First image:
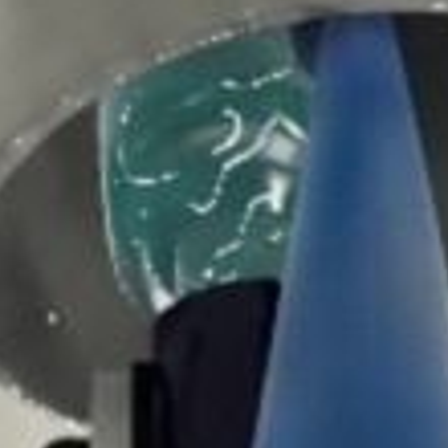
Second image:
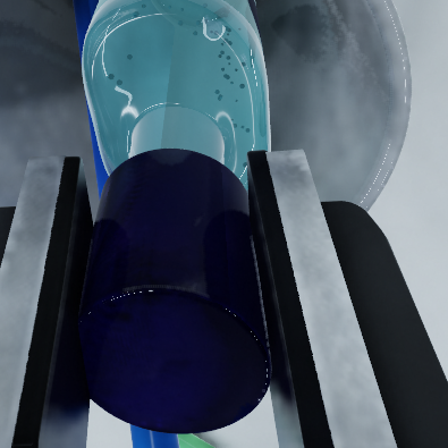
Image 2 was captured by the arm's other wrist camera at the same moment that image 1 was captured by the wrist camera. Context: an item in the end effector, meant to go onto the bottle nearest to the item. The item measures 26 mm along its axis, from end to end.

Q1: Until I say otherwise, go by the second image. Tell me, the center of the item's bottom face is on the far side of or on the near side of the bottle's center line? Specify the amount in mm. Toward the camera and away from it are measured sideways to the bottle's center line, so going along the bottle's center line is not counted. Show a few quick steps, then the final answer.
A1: The second image: leading end at [174, 209], bottle at [177, 145]
The first image: leading end at [250, 330], bottle at [237, 252]
Let g be the gap along the axis, d the offset away from the second image's camera, and s the offset to the right in the second image
s ≈ 0.4 mm
In the second image it looks 9.4 mm out along the axis: 0.63 g + 0.78 d = 9.4
In the first image it looks 8.9 mm out along the axis: 0.8 g - 0.58 d - 0.16 s = 8.9
Solving: g = 12.6 mm, d = 1.9 mm
Answer: 1.9 mm to the far side
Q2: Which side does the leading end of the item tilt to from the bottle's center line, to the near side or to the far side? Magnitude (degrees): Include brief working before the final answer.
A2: If it were straight, the item would be seen about 44° from end-on
It's seen about 40° from end-on
Its rear end leans 44 - 40 = 4° to the near side, so its leading end points to the far side
Answer: 4° to the far side
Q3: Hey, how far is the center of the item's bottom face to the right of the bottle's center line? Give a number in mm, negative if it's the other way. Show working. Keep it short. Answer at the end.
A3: Leading end at [174, 209], bottle at [177, 145]
Gap along the axis ≈ 12.6 mm
Pushed straight on, it lands at [179, 154]
Its miss has a component of 2.2 px right
Scale that way ≈ 6.08 px/mm
Offset = 2.2 / 6.08 = 0.4 mm
Answer: 0.4
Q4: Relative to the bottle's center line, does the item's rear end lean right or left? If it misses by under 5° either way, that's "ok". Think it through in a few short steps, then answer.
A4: Leading end at [174, 209]
20 mm back along its center line: [168, 321]
If it were straight, that would be at [164, 328]
The difference has a component of 3.8 px right
At about 8.37 px/mm, that's 3.8 / 8.37 = 0.5 mm
Its rear end leans asin(0.5 / 20) = 1° that way, so its leading end points left
Answer: ok
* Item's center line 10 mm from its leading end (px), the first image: [258, 410]
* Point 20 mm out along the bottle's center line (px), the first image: [258, 395]
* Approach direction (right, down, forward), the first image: [-0.12, -0.68, 0.73]
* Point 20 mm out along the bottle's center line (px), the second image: [169, 237]
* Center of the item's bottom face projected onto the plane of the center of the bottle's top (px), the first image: [236, 242]
